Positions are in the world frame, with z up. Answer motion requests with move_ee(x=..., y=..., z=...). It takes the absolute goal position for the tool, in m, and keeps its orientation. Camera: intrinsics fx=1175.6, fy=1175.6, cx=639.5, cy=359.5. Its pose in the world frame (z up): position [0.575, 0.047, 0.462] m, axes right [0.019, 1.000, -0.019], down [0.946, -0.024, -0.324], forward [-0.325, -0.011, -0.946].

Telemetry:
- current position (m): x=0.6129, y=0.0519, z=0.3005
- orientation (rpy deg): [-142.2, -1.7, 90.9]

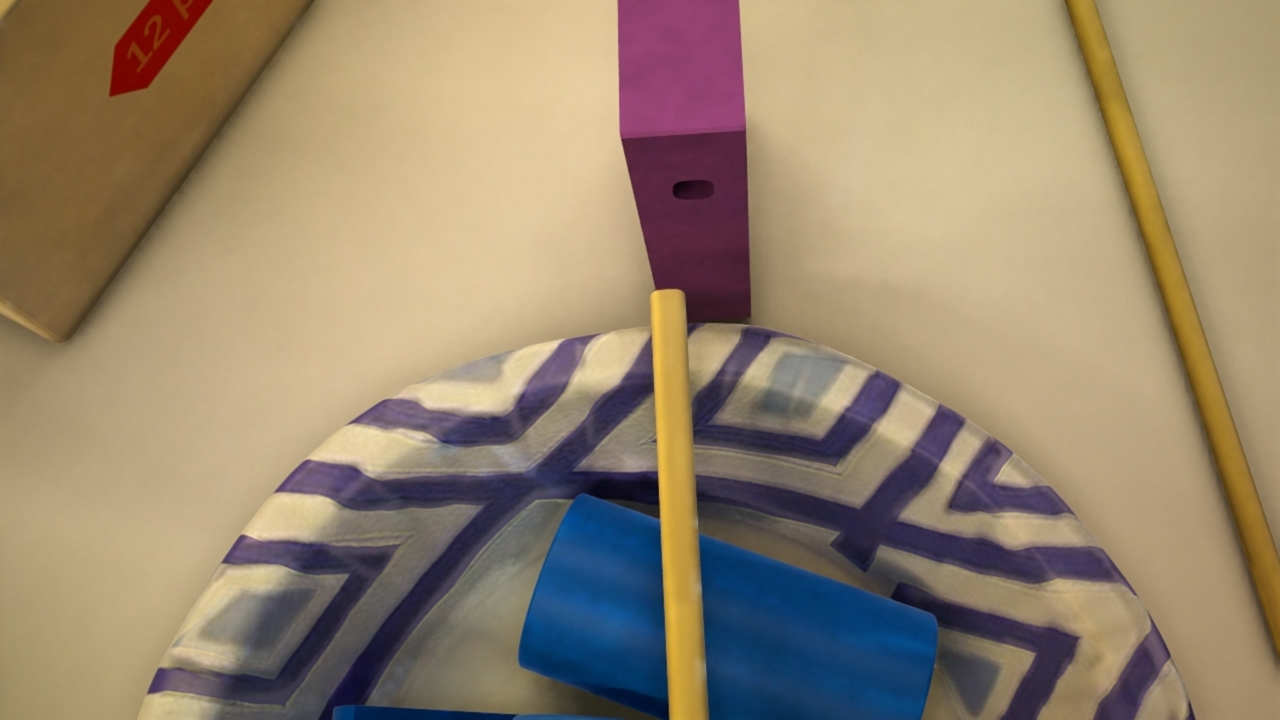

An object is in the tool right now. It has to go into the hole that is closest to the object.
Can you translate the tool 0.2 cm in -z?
move_ee(x=0.6129, y=0.0519, z=0.2985)
